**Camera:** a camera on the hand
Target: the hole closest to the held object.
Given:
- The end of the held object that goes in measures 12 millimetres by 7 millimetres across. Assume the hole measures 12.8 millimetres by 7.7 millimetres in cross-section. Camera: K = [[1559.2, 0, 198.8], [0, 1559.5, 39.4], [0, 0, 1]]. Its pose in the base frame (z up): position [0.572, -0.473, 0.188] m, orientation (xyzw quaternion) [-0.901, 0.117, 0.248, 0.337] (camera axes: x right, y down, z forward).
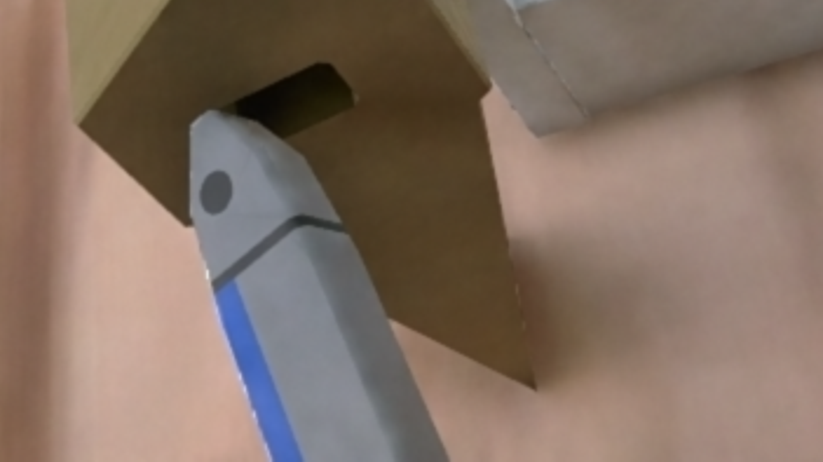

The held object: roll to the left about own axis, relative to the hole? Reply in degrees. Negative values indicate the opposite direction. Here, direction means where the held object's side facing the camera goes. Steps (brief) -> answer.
Across its leading end, its midline runs from x=205, y=135 to x=237, y=107
Matched to the hole, that would run from x=201, y=133 to x=242, y=109
So it's rolled about 18° to the left
=> 18

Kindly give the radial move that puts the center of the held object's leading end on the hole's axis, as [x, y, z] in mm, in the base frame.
[4.3, 0.3, -5.3]

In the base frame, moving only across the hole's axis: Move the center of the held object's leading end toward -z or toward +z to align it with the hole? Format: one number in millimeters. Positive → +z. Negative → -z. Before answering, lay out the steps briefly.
Move to the right ≈ 6.1 mm, along [0.91, 0.07, -0.41]
Move away from the viewer ≈ 3.1 mm, along [-0.41, -0.03, -0.91]
z: 6.1 × -0.41 + 3.1 × -0.91 = -5.3 mm
=> -5.3

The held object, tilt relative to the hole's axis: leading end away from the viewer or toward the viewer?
Toward

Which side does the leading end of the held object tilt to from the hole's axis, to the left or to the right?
Left

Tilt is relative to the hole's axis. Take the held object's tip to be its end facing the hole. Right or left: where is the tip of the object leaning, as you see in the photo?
left

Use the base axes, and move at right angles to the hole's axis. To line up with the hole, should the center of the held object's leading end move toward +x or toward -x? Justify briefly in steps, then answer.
Move to the right ≈ 6.1 mm, along [0.91, 0.07, -0.41]
Move away from the viewer ≈ 3.1 mm, along [-0.41, -0.03, -0.91]
x: 6.1 × 0.91 + 3.1 × -0.41 = 4.3 mm
=> +x

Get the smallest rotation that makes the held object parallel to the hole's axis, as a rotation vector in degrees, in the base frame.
[-12, -1, -7]

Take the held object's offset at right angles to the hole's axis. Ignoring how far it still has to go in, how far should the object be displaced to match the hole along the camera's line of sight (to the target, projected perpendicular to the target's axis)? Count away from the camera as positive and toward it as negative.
+3.1 mm

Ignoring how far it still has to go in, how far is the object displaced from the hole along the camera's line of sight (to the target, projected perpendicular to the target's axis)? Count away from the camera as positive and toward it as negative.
-3.1 mm

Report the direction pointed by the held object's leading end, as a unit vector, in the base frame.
[-0.19, 0.96, 0.21]

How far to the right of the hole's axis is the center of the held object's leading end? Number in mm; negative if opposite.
-6.1

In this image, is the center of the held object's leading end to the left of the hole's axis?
Yes

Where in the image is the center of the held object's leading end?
x=221, y=121

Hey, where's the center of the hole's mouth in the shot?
x=285, y=108

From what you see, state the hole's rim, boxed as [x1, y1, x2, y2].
[207, 58, 363, 155]

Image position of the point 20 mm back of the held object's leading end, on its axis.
x=296, y=307

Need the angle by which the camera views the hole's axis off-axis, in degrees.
49°

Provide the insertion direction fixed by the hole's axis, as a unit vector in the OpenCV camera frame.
[-0.11, -0.72, 0.69]

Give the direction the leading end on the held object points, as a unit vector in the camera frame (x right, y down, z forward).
[-0.31, -0.76, 0.57]

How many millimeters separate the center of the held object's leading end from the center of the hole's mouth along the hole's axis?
3.0 mm

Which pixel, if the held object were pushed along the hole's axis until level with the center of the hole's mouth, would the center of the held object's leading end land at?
x=218, y=98
